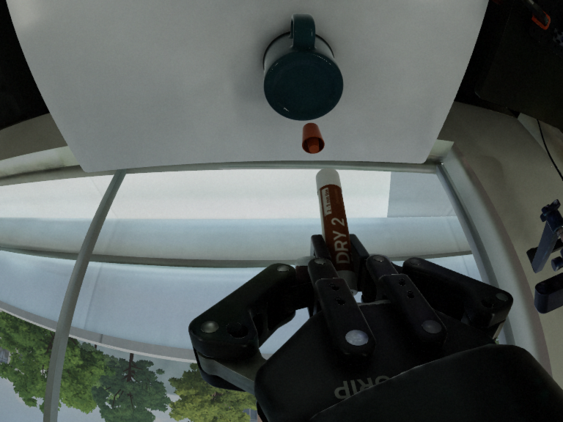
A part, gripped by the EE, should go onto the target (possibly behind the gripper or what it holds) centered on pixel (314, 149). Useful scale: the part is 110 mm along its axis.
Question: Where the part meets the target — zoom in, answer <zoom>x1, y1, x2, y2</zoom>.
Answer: <zoom>270, 130, 370, 230</zoom>
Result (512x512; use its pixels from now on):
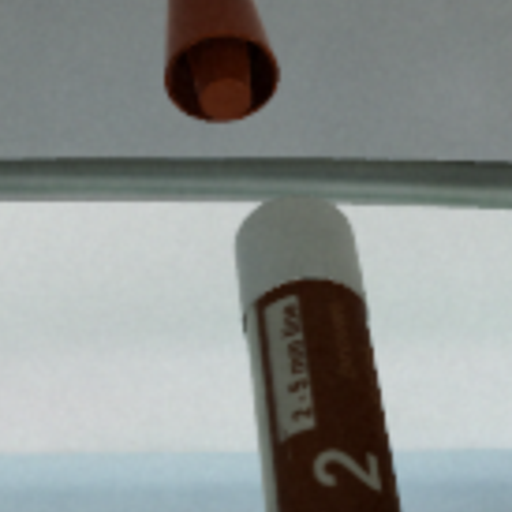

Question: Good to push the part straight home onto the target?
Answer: No. Shift the part 6 mm to the left and 4 mm toward the viewer. Then push it straight on.
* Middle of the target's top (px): (225, 100)
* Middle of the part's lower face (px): (292, 236)
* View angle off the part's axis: 45.3 deg
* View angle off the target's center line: 39.8 deg
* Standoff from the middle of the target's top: 29 mm
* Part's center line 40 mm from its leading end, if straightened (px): (332, 460)
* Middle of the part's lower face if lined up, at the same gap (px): (246, 225)
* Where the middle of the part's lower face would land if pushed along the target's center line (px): (268, 111)
